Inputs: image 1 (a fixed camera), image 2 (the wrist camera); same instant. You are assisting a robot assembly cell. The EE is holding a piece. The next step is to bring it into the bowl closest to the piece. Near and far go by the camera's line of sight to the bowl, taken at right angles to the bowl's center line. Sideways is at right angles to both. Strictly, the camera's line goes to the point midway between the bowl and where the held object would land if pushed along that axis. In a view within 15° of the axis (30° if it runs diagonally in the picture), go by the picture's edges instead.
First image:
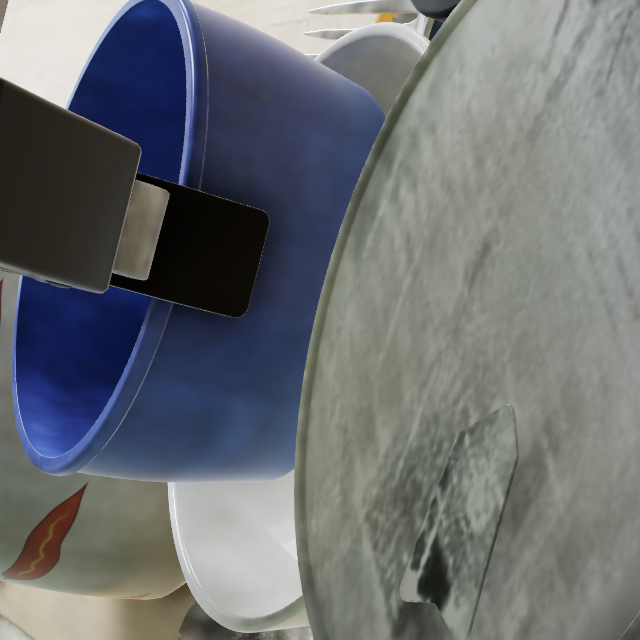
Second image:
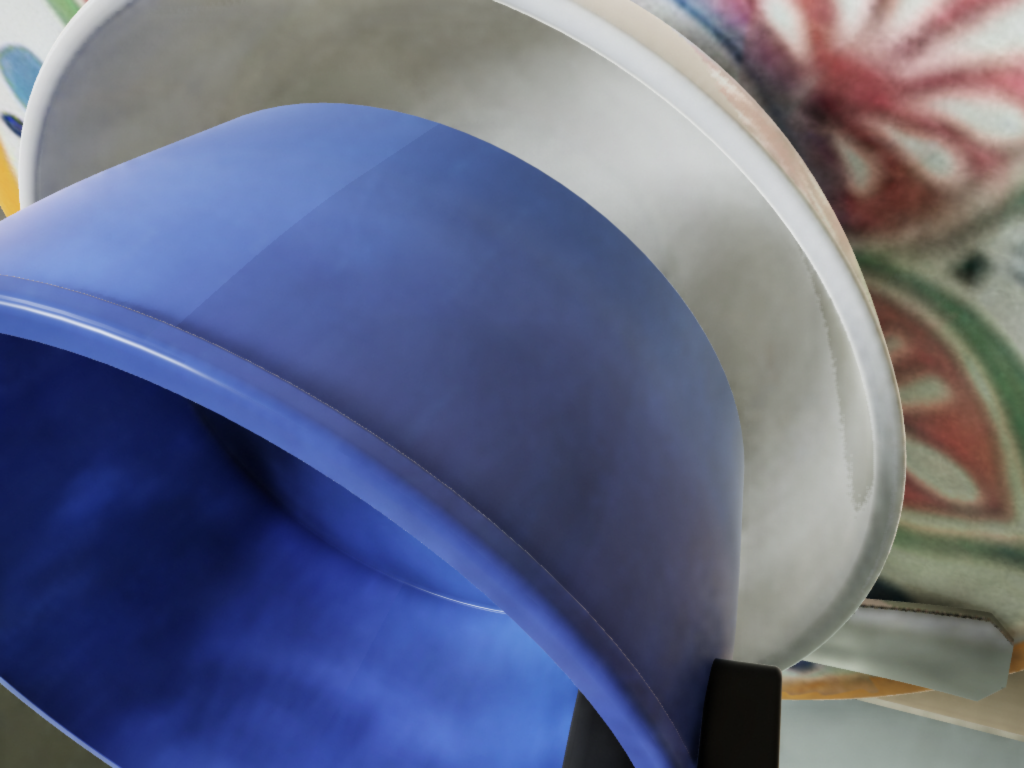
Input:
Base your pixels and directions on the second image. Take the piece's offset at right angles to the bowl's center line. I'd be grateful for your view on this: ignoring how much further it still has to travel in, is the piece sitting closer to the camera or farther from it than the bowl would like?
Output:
closer
